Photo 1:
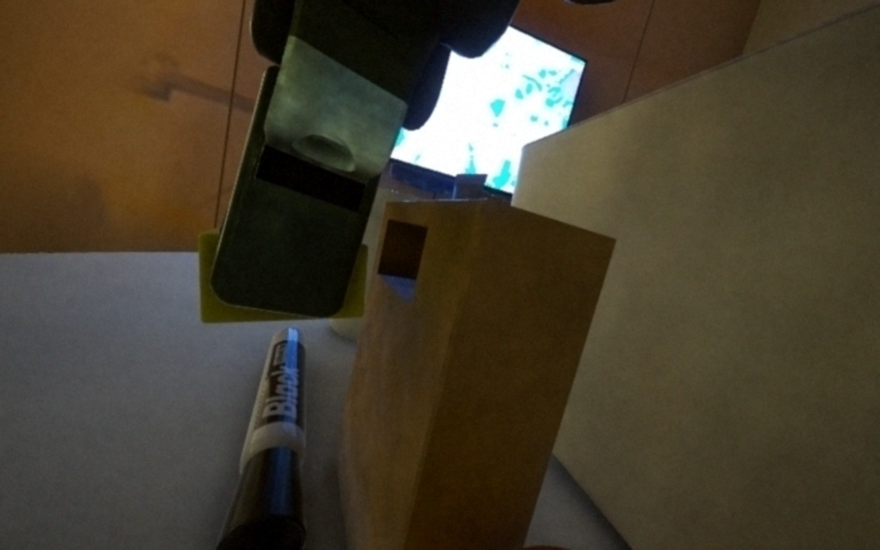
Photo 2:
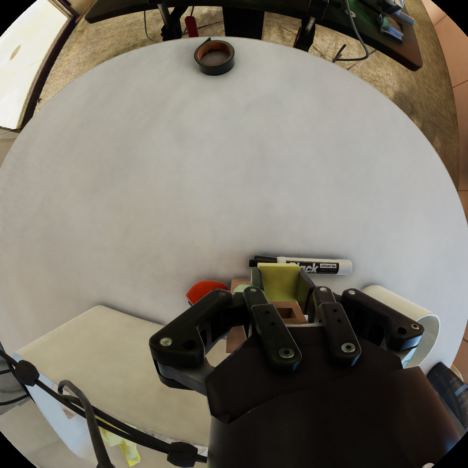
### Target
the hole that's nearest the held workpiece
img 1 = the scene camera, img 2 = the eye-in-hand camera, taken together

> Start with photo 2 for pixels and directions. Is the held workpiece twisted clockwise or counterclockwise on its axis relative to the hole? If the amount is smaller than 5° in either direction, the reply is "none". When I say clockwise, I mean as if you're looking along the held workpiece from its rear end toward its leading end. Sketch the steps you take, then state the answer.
Across its leading end, its midline runs from (256, 298) to (295, 298)
Matched to the hole, that would run from (256, 298) to (295, 298)
So it's rolled about 0°
Final answer: none
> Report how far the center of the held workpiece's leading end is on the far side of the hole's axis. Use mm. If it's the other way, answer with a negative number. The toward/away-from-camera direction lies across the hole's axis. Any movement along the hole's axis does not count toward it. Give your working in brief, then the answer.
Photo 2: leading end at (276, 298), hole at (274, 312)
Photo 1: leading end at (353, 267), hole at (397, 254)
Let g be the gap along the axis, d the offset away from photo 2's camera, and s the offset to the right in photo 2
s ≈ -0.1 mm
In photo 2 it looks 11.8 mm out along the axis: 0.88 g + 0.48 d = 11.8
In photo 1 it looks 5.4 mm across the axis (down is positive): 0.95 d - 0.3 s = 5.4
Solving: g = 10.3 mm, d = 5.7 mm
Final answer: +5.7
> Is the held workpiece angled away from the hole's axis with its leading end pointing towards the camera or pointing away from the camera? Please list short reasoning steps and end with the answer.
If it were straight, the held workpiece would be seen about 65° from end-on
It's seen about 72° from end-on
Its rear end leans 72 - 65 = 7° away from the camera, so its leading end points towards the camera
Final answer: Towards
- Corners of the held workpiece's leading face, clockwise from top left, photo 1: (346, 231), (369, 244), (363, 318), (343, 282)
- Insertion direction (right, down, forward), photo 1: [0.89, 0.15, 0.44]
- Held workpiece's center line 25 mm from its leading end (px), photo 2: (278, 268)
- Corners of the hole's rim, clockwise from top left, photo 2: (252, 307), (292, 307), (297, 318), (254, 318)
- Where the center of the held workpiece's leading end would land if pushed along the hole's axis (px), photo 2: (274, 309)
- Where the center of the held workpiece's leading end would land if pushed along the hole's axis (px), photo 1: (392, 273)
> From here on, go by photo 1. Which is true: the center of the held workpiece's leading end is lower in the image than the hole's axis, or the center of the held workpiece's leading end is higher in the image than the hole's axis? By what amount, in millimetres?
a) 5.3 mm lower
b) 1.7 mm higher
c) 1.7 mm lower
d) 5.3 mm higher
a
